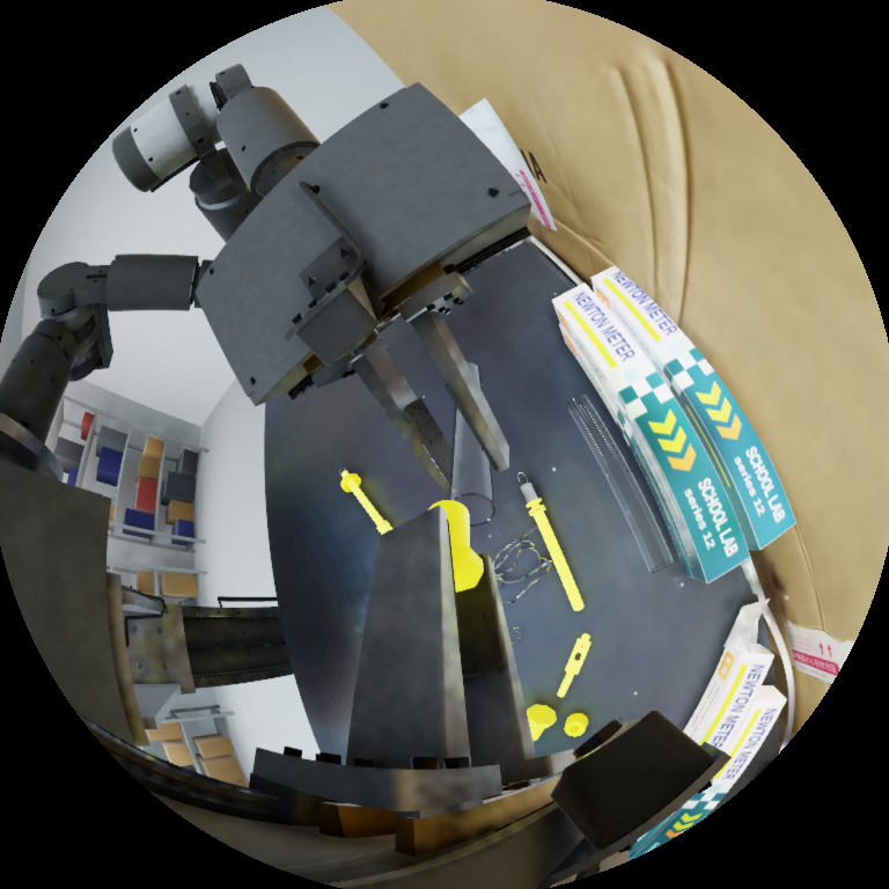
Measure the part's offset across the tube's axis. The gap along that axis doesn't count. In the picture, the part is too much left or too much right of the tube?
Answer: Too much left
